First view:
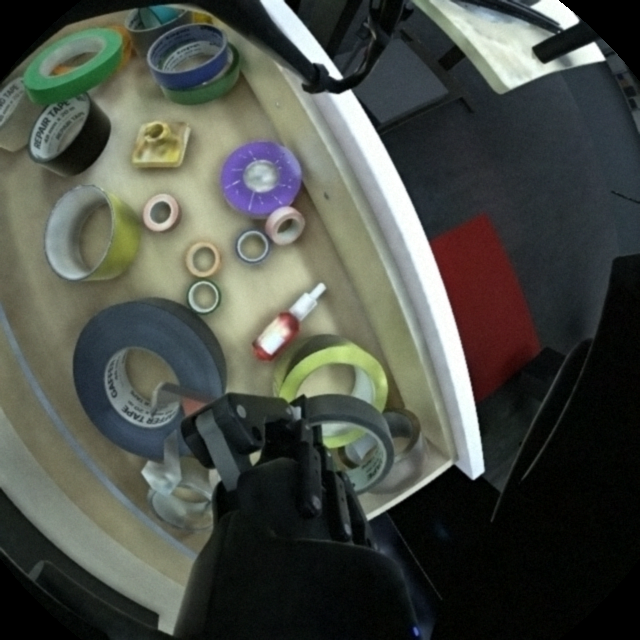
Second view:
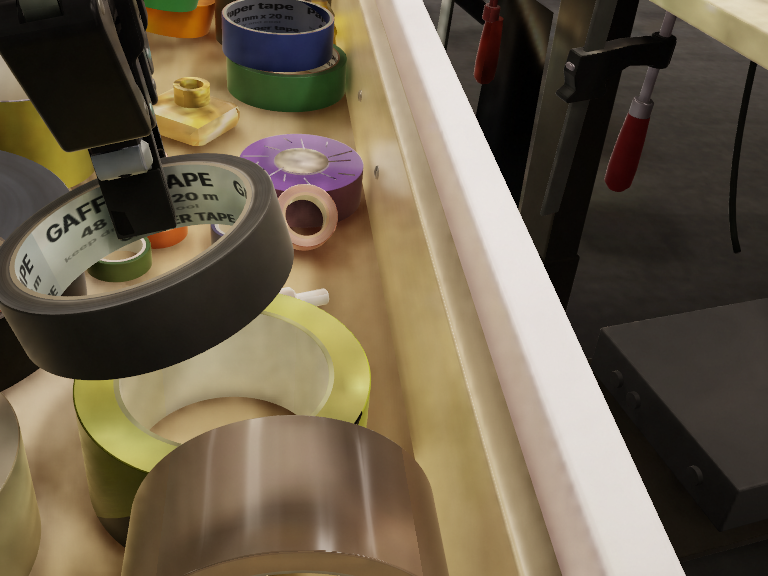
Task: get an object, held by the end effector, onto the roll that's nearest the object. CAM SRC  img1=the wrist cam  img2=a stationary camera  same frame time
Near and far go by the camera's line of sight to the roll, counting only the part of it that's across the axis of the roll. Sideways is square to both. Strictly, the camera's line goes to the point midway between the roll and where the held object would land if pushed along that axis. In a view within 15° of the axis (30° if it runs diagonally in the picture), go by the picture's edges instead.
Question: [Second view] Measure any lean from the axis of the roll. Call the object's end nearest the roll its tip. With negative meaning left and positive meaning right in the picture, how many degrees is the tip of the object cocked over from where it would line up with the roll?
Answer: 16°
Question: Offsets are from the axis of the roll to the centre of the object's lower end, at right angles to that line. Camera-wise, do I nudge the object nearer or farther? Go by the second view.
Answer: farther
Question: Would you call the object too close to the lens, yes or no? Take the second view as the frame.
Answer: Yes
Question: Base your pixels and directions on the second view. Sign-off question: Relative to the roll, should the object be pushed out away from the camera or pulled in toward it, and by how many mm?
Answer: Out away from the camera, 3.3 mm
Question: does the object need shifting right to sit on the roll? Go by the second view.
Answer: yes
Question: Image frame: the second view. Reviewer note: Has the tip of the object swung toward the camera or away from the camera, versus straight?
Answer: The tip has swung 4° toward the camera.
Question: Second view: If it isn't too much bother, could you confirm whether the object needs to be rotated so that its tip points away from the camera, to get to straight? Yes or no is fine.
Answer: Yes
